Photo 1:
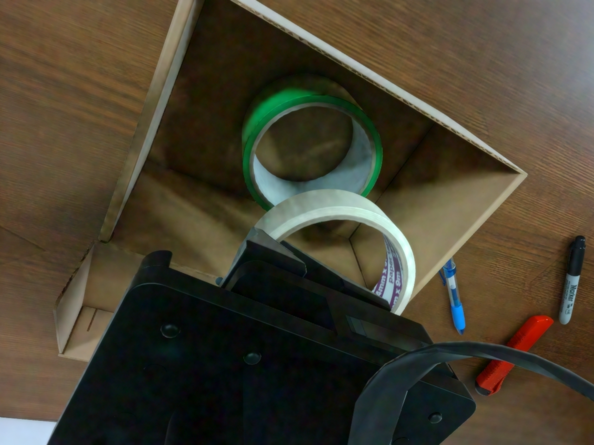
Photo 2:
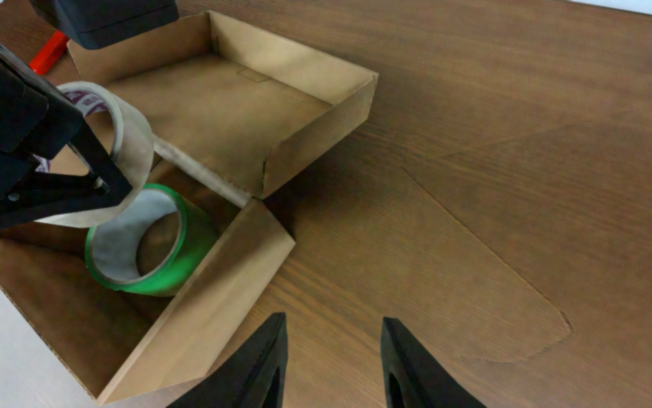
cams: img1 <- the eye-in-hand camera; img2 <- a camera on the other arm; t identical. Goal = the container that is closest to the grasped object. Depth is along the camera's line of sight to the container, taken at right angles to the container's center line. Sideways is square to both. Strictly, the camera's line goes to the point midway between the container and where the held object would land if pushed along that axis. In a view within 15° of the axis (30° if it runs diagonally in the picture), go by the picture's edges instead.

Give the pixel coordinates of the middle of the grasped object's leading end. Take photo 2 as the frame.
(96, 162)
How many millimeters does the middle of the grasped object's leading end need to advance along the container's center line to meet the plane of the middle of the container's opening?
8.3 mm
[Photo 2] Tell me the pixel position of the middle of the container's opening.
(90, 211)
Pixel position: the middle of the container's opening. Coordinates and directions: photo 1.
(318, 207)
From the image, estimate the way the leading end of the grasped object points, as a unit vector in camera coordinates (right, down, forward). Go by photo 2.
[0.20, 0.22, 0.96]
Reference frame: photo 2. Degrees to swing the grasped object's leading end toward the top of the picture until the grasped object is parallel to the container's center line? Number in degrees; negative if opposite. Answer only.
-10
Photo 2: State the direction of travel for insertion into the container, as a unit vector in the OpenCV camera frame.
[0.16, 0.38, 0.91]
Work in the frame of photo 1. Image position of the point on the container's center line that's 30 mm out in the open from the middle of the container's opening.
(329, 241)
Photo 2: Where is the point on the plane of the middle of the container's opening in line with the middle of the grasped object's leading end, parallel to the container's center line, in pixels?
(106, 168)
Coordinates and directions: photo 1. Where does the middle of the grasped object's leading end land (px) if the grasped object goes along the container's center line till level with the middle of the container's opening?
(318, 254)
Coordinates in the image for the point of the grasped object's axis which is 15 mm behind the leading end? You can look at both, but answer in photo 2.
(74, 153)
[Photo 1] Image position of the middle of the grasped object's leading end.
(320, 264)
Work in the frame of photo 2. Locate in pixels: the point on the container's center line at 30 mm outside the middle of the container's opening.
(45, 192)
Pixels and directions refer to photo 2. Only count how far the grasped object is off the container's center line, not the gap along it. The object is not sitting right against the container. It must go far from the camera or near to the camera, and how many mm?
Near to the camera, by 12.6 mm.
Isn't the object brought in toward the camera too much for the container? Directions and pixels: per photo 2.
No
